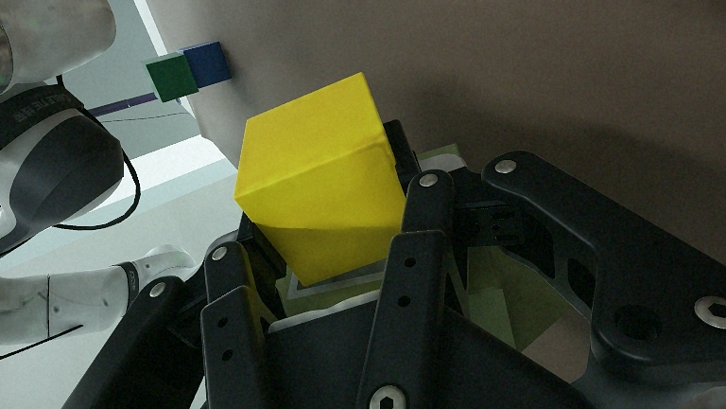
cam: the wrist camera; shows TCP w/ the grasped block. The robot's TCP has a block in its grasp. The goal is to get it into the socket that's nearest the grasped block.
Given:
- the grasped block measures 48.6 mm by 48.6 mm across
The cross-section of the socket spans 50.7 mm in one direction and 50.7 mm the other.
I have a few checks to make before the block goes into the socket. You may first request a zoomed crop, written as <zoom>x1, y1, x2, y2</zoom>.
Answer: <zoom>240, 100, 490, 350</zoom>
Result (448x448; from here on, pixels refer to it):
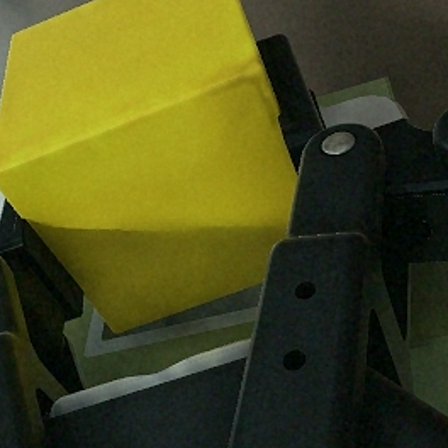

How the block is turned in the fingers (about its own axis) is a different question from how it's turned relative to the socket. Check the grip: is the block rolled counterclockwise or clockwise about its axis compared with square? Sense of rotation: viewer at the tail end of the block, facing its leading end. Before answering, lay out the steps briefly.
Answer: Across its leading end, its midline runs from (111, 253) to (307, 181)
Square in the fingers, that would run from (111, 251) to (308, 183)
So it's rolled about 2° counterclockwise
Final answer: Counterclockwise

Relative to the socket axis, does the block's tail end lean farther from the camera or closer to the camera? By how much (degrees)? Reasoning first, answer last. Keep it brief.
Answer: Leading end at (207, 218)
30 mm back along its center line: (156, 121)
If it were straight, that would be at (155, 115)
The difference has a component of 5.7 px closer to the camera
At about 2.34 px/mm, that's 5.7 / 2.34 = 2.4 mm
Its tail end leans asin(2.4 / 30) = 5° that way, so its leading end points farther from the camera
Final answer: 5 degrees closer

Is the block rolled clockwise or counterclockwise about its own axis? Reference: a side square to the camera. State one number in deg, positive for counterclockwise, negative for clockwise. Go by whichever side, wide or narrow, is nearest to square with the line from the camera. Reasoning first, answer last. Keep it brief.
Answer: Across its leading end, its midline runs from (111, 253) to (307, 181)
Square to the camera, that would run from (114, 268) to (300, 168)
So it's rolled about 12° clockwise
Final answer: -12

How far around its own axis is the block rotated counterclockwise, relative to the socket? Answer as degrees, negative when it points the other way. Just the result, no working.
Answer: 9

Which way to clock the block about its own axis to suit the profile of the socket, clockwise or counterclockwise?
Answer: Clockwise

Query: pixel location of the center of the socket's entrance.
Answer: (213, 233)

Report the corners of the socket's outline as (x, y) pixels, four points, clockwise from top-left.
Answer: (130, 192), (309, 142), (328, 290), (100, 341)

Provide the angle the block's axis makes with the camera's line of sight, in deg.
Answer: 48

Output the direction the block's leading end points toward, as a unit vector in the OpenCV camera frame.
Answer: [0.34, 0.68, 0.65]

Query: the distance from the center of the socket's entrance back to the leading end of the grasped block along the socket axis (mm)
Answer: 5.3

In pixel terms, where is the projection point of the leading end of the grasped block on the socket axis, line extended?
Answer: (205, 217)

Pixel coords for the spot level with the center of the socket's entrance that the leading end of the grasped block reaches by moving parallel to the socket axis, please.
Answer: (215, 234)
